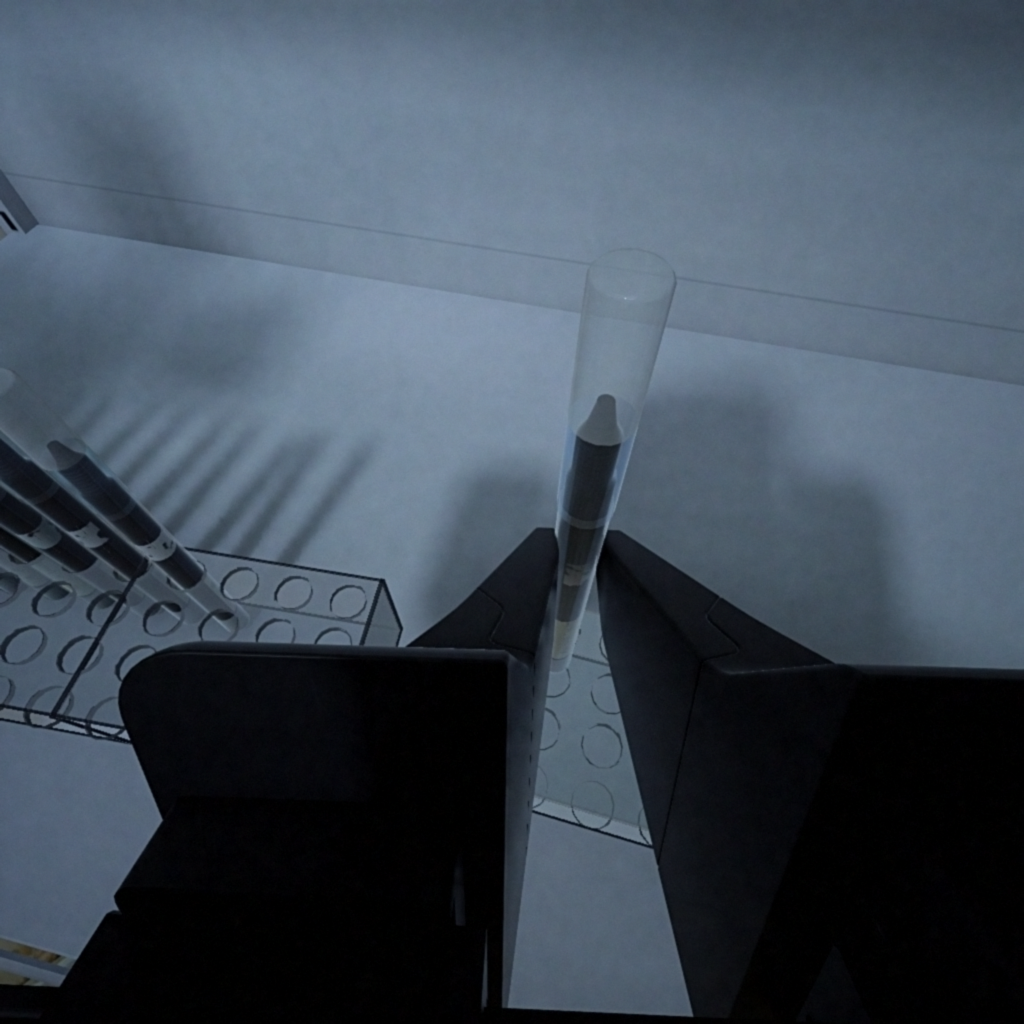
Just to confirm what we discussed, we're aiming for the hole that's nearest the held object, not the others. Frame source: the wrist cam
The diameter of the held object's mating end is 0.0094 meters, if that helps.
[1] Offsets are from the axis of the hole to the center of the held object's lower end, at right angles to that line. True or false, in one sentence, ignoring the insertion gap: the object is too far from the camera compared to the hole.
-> True, it is too far from the camera.

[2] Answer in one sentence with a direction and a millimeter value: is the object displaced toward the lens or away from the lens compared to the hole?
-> It is displaced 4.9 mm away from the lens.
